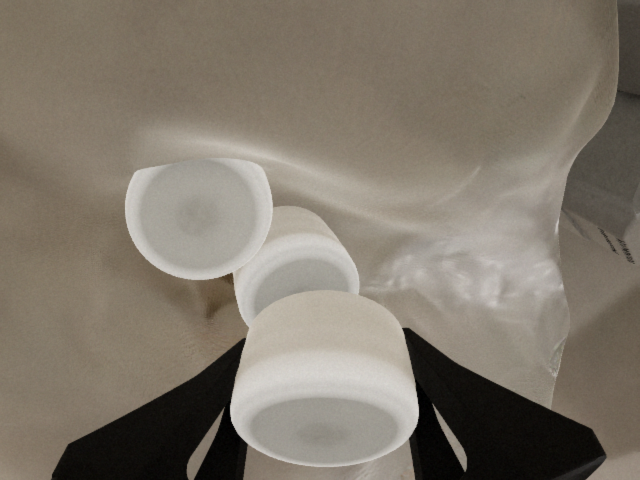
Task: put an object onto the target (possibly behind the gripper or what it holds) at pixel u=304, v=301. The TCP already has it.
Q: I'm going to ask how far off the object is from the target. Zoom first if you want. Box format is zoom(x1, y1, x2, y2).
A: zoom(140, 140, 470, 470)
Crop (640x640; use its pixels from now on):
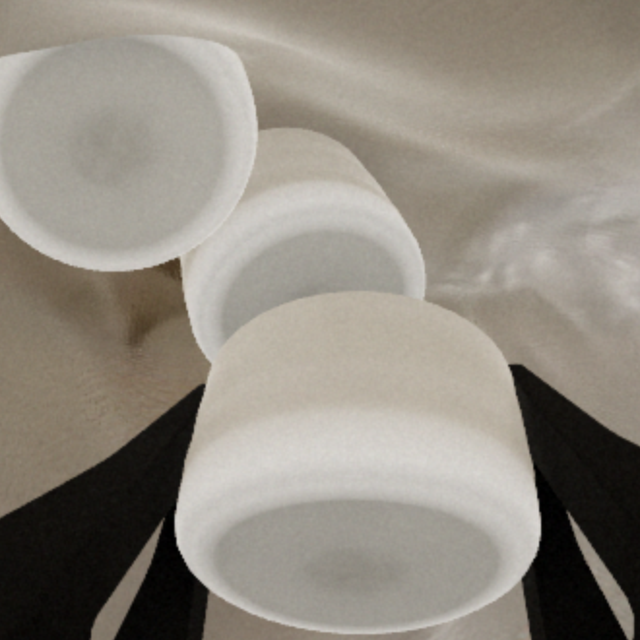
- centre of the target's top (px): [318, 314]
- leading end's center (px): [360, 413]
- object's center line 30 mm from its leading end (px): [356, 564]
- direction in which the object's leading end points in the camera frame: [0.03, -0.47, 0.88]
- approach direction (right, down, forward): [-0.30, -0.44, 0.85]
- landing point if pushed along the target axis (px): [315, 312]
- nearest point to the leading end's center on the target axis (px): [363, 414]
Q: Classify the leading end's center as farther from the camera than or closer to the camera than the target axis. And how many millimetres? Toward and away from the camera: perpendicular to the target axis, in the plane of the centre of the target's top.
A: closer, 0.7 mm
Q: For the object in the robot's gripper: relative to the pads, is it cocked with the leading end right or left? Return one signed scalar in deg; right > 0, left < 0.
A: 1
